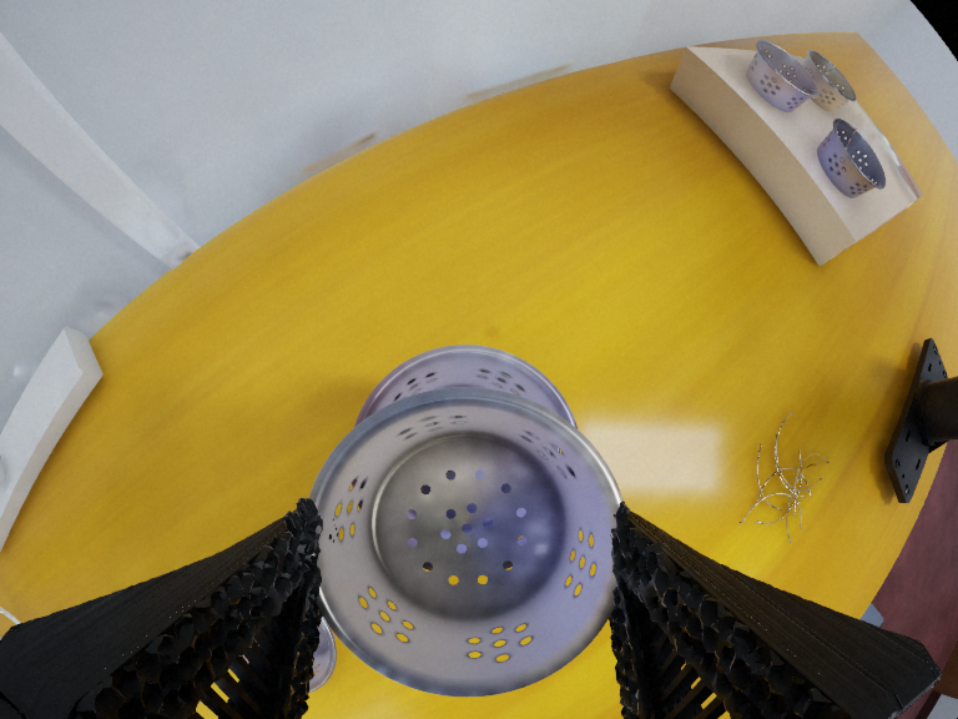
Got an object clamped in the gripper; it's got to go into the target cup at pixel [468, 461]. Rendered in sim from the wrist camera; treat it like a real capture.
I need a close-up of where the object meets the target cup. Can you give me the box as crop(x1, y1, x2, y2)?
crop(130, 220, 620, 710)
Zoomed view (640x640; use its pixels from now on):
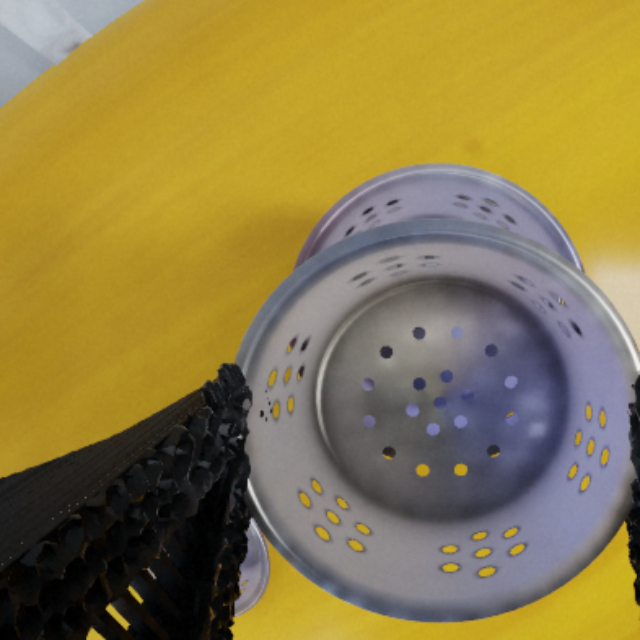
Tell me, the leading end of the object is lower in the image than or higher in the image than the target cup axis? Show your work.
Leading end at (440, 402), target cup at (442, 315)
Gap along the axis ≈ 3.7 mm
Pushed straight in, it lands at (439, 399)
Its miss has a component of 84.9 px toward the bottom of the picture
Scale that way ≈ 4.15 px/mm
Offset = 84.9 / 4.15 = 20.5 mm
Answer: Lower
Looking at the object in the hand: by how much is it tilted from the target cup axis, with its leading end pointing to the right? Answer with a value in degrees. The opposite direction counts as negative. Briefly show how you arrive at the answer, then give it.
Leading end at (440, 402)
30 mm back along its center line: (438, 430)
If it were straight, that would be at (449, 434)
The difference has a component of 11.0 px to the left
At about 5.7 px/mm, that's 11.0 / 5.7 = 1.9 mm
Its rear end leans asin(1.9 / 30) = 4° that way, so its leading end points to the right
Answer: 4
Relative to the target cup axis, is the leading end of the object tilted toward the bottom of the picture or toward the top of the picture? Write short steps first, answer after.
Leading end at (440, 402)
30 mm back along its center line: (438, 430)
If it were straight, that would be at (449, 434)
The difference has a component of 4.3 px toward the top of the picture
At about 5.34 px/mm, that's 4.3 / 5.34 = 0.8 mm
Its rear end leans asin(0.8 / 30) = 2° that way, so its leading end points toward the bottom of the picture
Answer: Down
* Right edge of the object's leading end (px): (567, 399)
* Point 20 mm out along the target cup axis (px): (448, 318)
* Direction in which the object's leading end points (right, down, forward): [-0.02, 0.24, 0.97]
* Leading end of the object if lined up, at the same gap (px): (443, 315)
